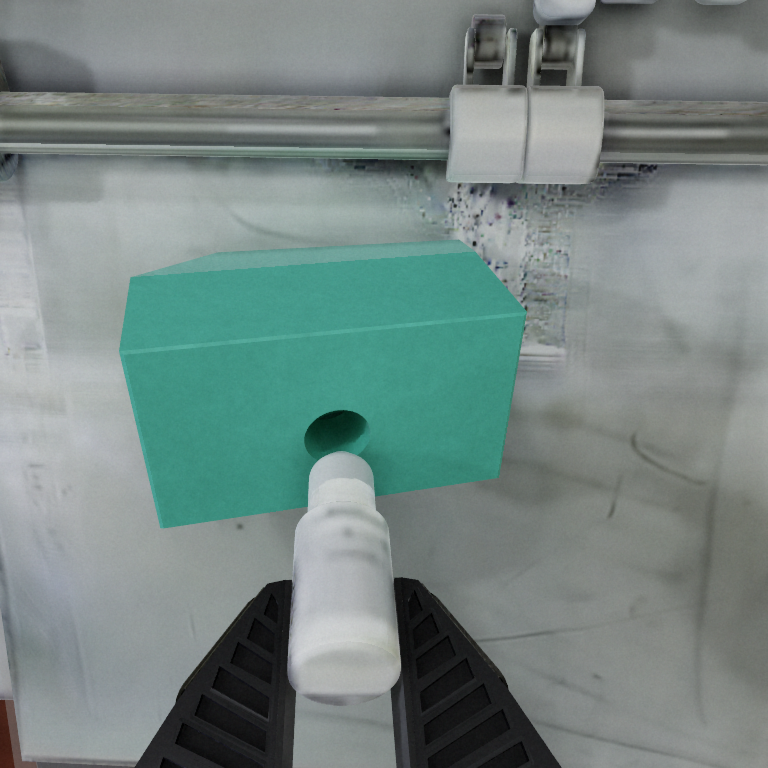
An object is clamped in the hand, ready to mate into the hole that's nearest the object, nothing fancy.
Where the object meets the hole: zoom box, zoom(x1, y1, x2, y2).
zoom(200, 330, 560, 690)
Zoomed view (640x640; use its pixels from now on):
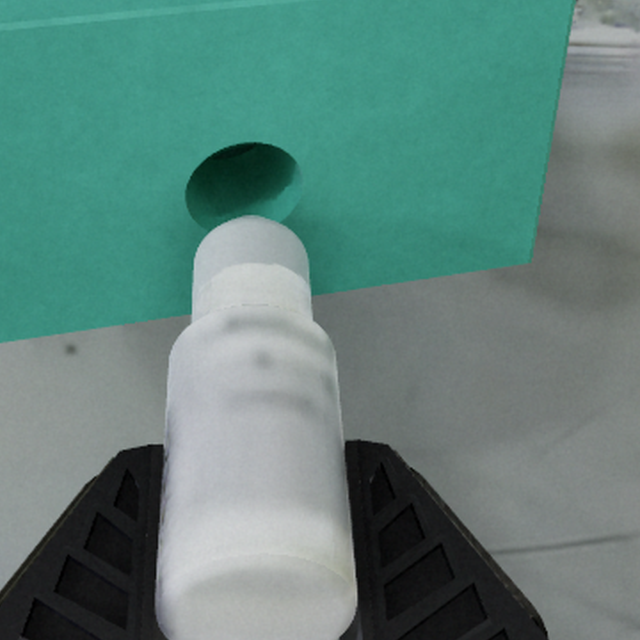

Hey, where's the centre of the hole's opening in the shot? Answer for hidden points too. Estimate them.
(244,190)

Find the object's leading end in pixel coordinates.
(250,232)

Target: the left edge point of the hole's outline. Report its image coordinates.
(186,207)

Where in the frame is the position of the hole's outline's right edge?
(302,174)

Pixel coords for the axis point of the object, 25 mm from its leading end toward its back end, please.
(253,387)

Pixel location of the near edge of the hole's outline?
(231,145)

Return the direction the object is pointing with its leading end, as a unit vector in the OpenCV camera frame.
[-0.06, -0.58, 0.81]

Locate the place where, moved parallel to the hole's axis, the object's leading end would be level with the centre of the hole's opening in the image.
(246,217)

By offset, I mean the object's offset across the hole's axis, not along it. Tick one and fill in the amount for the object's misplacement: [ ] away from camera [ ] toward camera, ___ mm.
Away from camera, 4 mm

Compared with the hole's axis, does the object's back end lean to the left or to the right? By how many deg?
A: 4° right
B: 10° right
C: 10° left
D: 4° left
C

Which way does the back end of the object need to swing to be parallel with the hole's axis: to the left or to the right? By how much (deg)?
right, 10°
